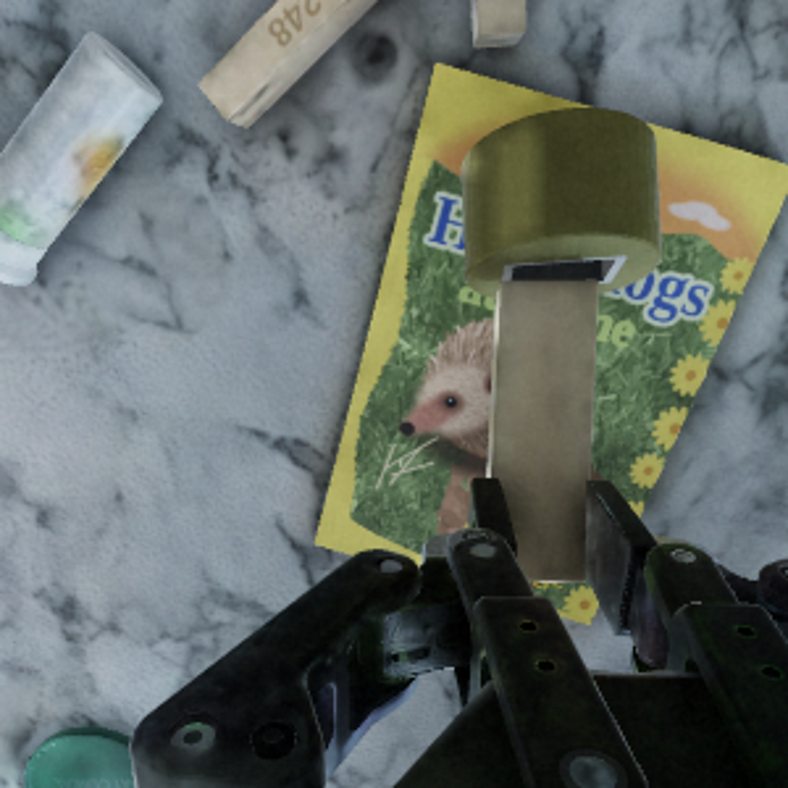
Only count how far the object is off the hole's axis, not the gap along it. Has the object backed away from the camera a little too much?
No
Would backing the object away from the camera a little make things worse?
No
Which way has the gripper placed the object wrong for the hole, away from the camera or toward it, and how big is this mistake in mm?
Toward the camera, 6.8 mm.
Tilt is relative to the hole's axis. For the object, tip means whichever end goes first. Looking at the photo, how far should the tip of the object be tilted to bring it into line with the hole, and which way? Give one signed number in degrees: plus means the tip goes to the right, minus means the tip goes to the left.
-3°
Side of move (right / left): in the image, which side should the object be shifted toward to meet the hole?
Right
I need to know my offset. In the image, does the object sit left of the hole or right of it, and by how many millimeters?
Left of it, 4.2 mm
